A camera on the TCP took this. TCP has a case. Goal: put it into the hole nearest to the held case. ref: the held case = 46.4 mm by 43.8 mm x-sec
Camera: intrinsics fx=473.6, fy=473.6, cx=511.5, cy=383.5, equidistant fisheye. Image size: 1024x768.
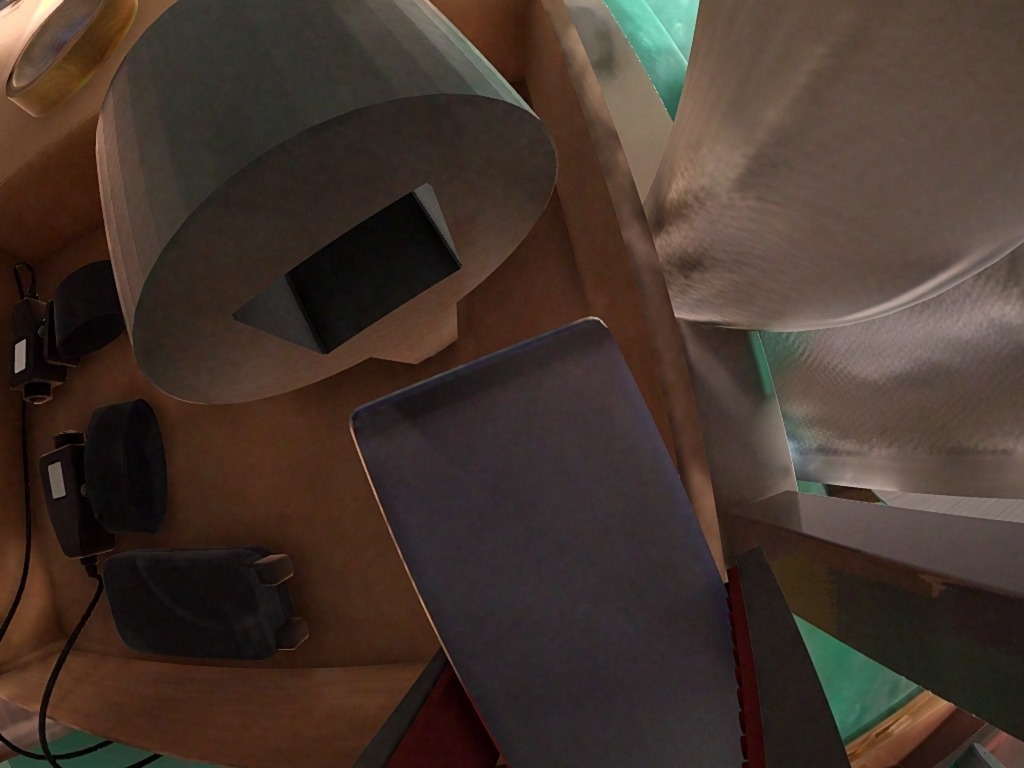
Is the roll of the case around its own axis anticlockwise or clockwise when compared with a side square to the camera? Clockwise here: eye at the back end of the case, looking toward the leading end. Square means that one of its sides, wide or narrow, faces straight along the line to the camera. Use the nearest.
clockwise
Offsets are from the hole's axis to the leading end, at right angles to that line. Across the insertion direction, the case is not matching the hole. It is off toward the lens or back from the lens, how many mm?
Toward the lens, 4.7 mm.
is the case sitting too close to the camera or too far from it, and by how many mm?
too close to the camera, 4.7 mm
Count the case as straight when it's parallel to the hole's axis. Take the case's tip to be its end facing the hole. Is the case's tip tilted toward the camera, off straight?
No.
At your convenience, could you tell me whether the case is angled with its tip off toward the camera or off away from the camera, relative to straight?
Away
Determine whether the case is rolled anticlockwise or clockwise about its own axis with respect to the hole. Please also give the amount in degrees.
clockwise, 10°
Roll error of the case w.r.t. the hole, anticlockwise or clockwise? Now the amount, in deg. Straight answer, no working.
clockwise, 10°
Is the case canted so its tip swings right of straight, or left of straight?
Right
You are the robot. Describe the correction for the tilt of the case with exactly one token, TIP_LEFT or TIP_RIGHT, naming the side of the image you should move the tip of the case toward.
TIP_LEFT
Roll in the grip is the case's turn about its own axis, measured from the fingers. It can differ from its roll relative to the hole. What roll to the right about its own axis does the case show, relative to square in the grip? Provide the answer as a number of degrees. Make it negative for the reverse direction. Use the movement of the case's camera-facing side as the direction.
33
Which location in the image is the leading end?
(473,391)
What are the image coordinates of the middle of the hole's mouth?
(364,285)
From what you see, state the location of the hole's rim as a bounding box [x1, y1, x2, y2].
[228, 180, 462, 355]
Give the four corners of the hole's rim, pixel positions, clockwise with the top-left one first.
(228,317), (429,180), (462,267), (325,355)
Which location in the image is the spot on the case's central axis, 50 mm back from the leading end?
(576,621)
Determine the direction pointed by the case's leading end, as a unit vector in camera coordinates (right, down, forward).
[-0.40, -0.90, 0.19]
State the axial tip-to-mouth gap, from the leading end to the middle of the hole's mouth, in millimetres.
33.5 mm
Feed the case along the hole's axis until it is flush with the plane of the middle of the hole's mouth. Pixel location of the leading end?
(393,257)
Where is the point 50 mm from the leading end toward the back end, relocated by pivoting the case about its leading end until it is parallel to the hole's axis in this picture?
(604,598)
